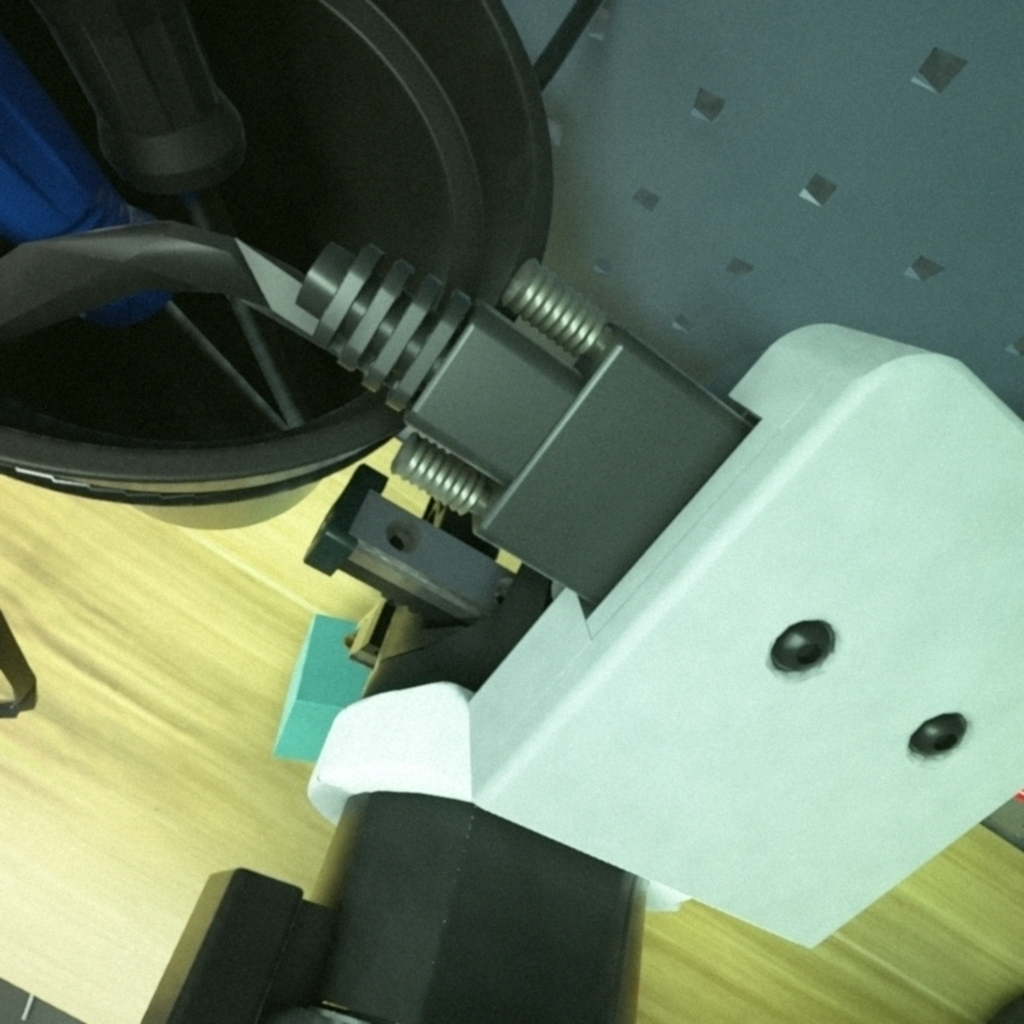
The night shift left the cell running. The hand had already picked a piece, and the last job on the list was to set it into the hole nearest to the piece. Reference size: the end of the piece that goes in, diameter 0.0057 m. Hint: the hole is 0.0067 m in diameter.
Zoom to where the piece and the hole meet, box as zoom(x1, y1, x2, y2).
zoom(300, 590, 400, 690)
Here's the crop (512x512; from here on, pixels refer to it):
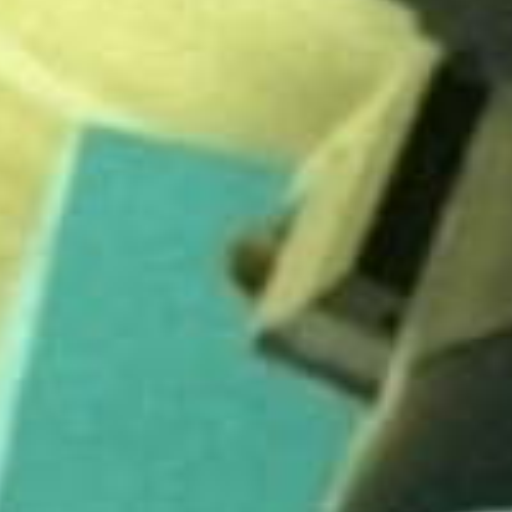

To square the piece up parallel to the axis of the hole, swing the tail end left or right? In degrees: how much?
Unclear from this view: somewhere between 23.0 degrees left and 7.0 degrees right. A closer look or another angle would help.

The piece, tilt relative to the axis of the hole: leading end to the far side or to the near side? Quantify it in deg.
Hard to tell from this view: somewhere between 10.0 degrees to the near side and 20.0 degrees to the far side. I'd look again from closer, or from another side.
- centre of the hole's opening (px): (269, 266)
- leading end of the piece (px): (278, 234)
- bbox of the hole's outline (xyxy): [228, 230, 309, 302]
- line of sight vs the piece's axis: 32.9 degrees
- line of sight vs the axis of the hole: 33.6 degrees
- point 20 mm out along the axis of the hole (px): (331, 132)
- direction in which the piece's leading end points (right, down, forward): [-0.58, 0.51, 0.64]
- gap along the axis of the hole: 4.0 mm
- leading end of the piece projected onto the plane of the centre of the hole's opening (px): (266, 259)
